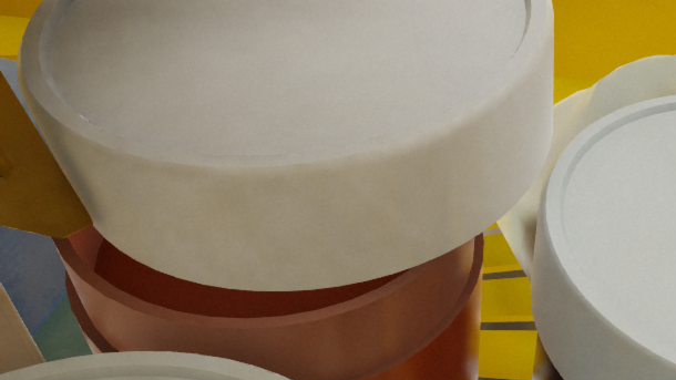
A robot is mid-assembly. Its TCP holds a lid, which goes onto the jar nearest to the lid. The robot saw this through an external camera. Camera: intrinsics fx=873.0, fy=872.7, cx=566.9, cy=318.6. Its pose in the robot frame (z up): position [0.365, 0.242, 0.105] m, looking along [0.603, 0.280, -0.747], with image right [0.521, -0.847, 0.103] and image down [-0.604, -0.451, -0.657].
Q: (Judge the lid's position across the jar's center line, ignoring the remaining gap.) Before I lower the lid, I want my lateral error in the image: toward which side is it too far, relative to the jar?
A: The right.

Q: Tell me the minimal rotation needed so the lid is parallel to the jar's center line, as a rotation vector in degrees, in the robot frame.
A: [4, 3, 0]

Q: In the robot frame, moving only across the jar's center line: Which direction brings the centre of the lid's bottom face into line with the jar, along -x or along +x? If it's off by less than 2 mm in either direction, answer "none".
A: -x

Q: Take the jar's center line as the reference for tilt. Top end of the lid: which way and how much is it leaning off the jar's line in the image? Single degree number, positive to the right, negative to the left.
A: -5°

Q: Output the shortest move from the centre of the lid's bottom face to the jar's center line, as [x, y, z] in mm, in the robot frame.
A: [-6.0, 3.1, 0.0]

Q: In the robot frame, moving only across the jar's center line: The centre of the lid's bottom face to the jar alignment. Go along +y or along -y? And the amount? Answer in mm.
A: +y, 3.1 mm

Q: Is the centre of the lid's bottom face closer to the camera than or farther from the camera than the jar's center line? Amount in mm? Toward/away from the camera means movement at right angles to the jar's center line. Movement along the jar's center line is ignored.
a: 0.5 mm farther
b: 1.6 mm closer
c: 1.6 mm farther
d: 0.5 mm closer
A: c

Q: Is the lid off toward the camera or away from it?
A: away

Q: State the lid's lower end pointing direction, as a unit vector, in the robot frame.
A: [0.05, -0.07, -1.00]
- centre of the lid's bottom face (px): [322, 124]
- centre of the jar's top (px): [272, 173]
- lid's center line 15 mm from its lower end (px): [294, 6]
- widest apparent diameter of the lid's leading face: 480 px
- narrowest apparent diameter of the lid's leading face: 282 px
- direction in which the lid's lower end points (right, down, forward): [-0.02, 0.66, 0.75]
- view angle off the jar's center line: 51°
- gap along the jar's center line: 5.2 mm
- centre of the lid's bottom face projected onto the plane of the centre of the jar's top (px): [326, 159]
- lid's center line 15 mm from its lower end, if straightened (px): [307, 7]
